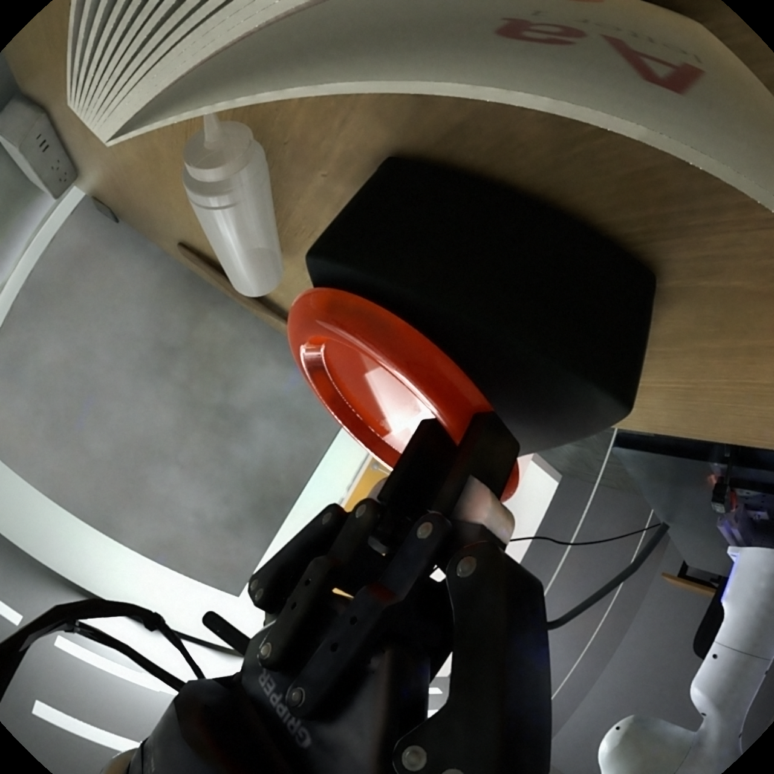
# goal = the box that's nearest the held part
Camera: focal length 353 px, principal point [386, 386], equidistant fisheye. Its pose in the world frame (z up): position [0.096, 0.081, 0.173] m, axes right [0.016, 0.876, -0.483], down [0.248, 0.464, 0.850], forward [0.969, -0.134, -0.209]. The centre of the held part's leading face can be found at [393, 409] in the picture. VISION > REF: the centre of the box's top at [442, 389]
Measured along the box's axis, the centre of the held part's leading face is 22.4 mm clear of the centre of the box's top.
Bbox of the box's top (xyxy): [283, 239, 653, 460]
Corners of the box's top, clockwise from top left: [283, 239], [653, 418], [513, 460], [353, 378]
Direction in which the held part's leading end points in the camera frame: [0.65, -0.66, 0.38]
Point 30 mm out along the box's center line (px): [416, 439]
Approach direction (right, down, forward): [0.48, -0.85, 0.21]
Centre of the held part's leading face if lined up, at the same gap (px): [423, 426]
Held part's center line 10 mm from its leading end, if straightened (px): [383, 426]
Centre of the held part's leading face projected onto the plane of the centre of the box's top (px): [413, 372]

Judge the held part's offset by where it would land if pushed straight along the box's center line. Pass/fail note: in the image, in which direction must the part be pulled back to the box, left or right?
Right

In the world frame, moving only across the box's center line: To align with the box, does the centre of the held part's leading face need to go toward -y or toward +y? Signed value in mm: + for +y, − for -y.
+18

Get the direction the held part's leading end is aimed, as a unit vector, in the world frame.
[0.21, 0.21, -0.95]

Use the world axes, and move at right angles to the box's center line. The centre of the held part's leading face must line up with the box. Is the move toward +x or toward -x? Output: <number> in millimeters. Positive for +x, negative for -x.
+3

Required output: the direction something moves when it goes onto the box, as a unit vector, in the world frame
[0.00, 0.00, -1.00]

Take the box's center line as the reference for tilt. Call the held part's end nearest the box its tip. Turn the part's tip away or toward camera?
toward

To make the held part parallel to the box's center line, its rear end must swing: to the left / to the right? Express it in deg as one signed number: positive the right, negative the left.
+12

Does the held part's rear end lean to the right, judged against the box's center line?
No

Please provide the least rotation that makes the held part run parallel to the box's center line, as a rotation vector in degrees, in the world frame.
[-12, 12, 0]
